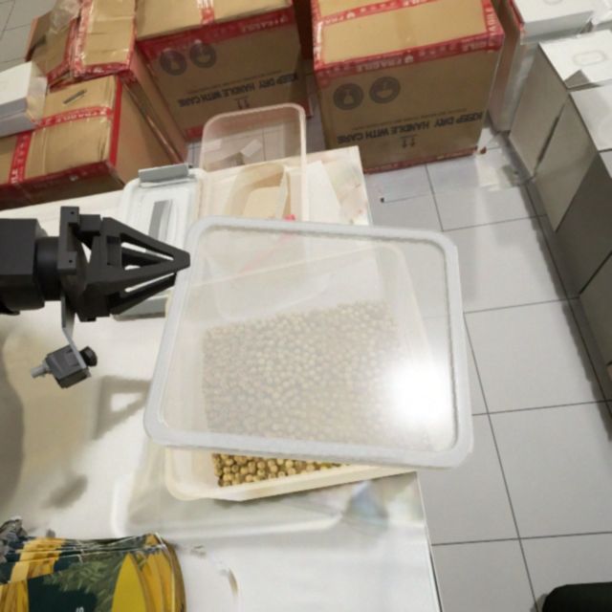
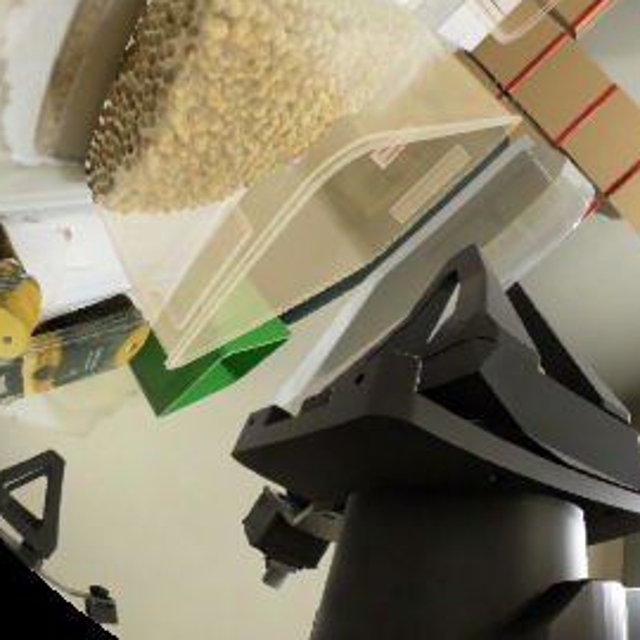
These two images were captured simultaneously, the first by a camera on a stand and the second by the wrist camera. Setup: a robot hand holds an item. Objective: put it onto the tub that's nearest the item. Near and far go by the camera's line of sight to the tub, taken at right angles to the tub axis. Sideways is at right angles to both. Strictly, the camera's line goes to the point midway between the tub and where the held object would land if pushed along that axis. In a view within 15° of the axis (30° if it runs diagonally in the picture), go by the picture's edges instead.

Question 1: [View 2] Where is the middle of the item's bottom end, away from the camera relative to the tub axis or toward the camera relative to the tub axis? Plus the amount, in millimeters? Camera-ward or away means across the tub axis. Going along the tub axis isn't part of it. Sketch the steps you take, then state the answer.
View 2: leading end at (421, 249), tub at (366, 235)
View 1: leading end at (314, 332), tub at (292, 359)
Let g be the gap along the axis, d the offset away from view 2's camera, and s the offset to the right in view 2
s ≈ 23.6 mm
In view 2 it looks 30.9 mm out along the axis: 0.99 g + 0.15 d - 0.01 s = 30.9
In view 1 it looks 9.6 mm out along the axis: 0.39 g - 0.77 d + 0.51 s = 9.6
Solving: g = 28.8 mm, d = 17.7 mm
Final answer: away, 17.7 mm
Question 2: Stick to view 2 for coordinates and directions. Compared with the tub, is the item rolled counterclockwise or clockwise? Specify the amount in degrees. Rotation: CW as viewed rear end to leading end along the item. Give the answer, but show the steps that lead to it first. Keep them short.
Across its leading end, its midline runs from (323, 333) to (539, 139)
Matched to the tub, that would run from (335, 318) to (540, 145)
So it's rolled about 13° clockwise
Final answer: clockwise, 13°
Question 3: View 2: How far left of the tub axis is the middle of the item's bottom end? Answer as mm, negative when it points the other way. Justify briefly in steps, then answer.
Leading end at (421, 249), tub at (366, 235)
Gap along the axis ≈ 28.7 mm
Pushed straight on, it lands at (395, 217)
Its miss has a component of 34.0 px right
Scale that way ≈ 1.44 px/mm
Offset = 34.0 / 1.44 = 23.6 mm
Final answer: -23.6
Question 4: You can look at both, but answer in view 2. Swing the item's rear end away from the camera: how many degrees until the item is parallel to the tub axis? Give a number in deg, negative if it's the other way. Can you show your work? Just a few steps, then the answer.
If it were straight, the item would be seen about 87° from end-on
It's seen about 97° from end-on
Its rear end leans 97 - 87 = 10° away from the camera, so its leading end points toward the camera
Final answer: -10
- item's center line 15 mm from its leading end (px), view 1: (314, 325)
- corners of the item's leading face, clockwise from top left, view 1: (195, 223), (450, 241), (469, 474), (143, 447)
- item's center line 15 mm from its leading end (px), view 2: (436, 264)
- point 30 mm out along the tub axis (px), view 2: (394, 271)
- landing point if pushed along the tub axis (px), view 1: (319, 344)
